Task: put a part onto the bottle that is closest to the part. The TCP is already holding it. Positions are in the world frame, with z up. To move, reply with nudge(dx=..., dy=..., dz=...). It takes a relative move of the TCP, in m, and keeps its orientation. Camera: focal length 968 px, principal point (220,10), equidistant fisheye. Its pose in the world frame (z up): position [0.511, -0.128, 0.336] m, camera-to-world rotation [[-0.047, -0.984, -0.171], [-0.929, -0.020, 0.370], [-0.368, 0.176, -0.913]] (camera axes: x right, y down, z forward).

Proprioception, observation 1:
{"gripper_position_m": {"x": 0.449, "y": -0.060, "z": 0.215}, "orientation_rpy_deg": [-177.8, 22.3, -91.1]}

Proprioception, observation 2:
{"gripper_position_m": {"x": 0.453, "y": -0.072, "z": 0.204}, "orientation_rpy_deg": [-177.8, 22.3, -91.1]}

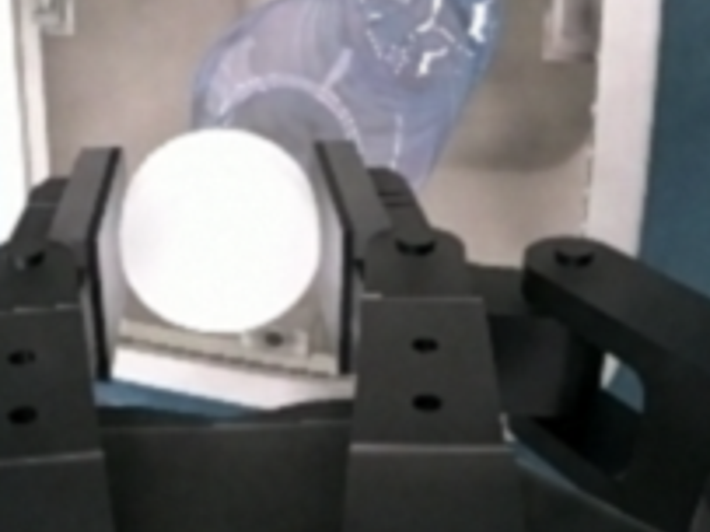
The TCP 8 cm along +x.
nudge(dx=0.080, dy=0.000, dz=0.000)
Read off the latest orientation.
[-177.8, 22.3, -91.1]
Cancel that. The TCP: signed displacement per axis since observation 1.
{"x": 0.004, "y": -0.012, "z": -0.011}
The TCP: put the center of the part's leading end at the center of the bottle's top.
nudge(dx=0.001, dy=0.000, dz=-0.035)
